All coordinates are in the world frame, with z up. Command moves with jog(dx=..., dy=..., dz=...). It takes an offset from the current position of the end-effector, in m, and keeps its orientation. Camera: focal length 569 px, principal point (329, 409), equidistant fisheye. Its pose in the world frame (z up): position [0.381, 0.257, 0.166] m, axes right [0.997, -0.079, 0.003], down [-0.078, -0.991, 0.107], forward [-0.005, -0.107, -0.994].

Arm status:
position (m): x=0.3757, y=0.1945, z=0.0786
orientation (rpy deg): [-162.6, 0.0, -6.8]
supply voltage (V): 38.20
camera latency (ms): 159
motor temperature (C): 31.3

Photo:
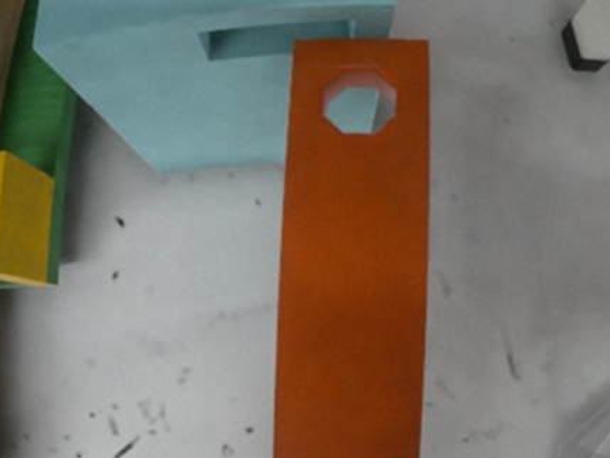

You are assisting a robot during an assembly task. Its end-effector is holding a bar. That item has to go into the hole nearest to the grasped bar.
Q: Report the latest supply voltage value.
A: 38.20 V
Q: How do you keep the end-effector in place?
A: jog(dx=0.0000, dy=0.0000, dz=0.0000)
